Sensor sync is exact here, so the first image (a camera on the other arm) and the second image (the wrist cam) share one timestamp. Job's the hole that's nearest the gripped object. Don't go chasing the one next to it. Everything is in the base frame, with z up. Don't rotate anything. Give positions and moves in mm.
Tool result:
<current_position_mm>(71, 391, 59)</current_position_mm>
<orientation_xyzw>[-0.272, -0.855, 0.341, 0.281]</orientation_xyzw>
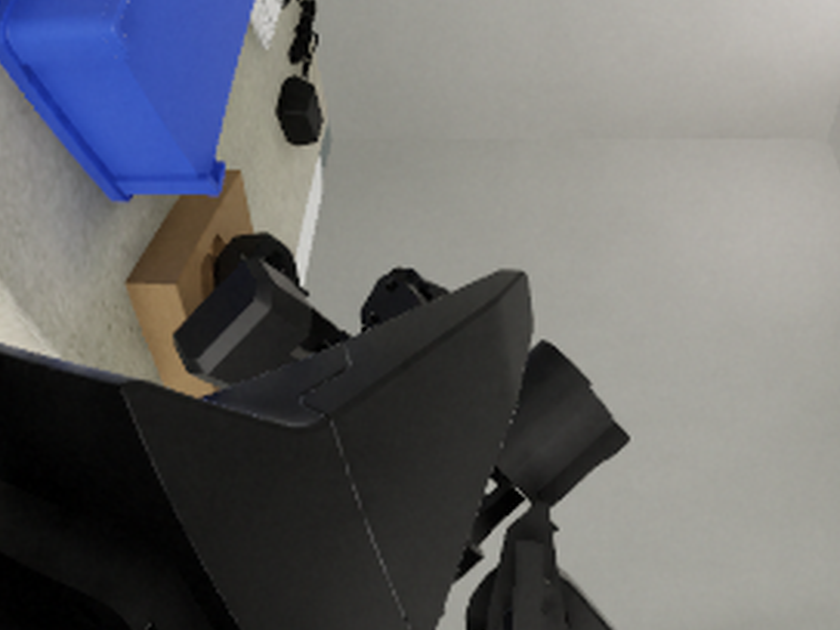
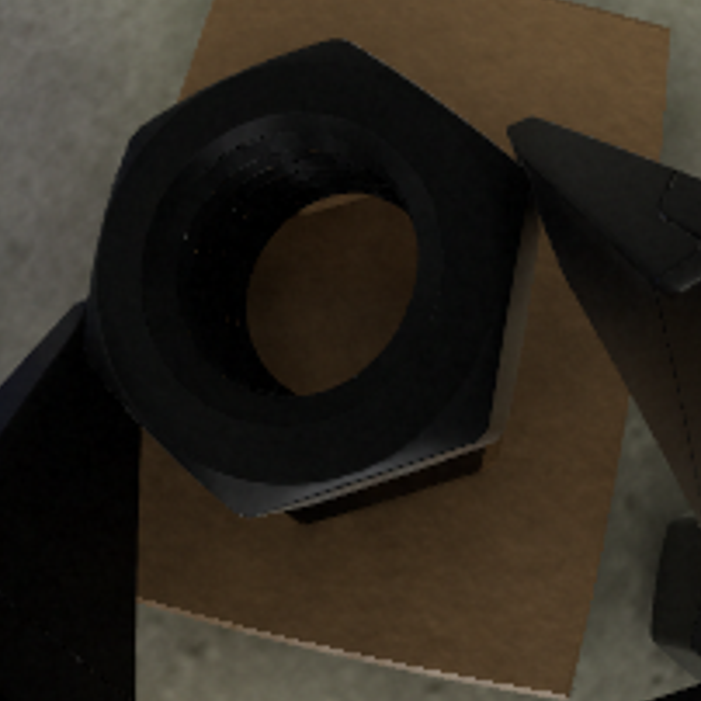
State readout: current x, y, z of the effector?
(71, 391, 59)
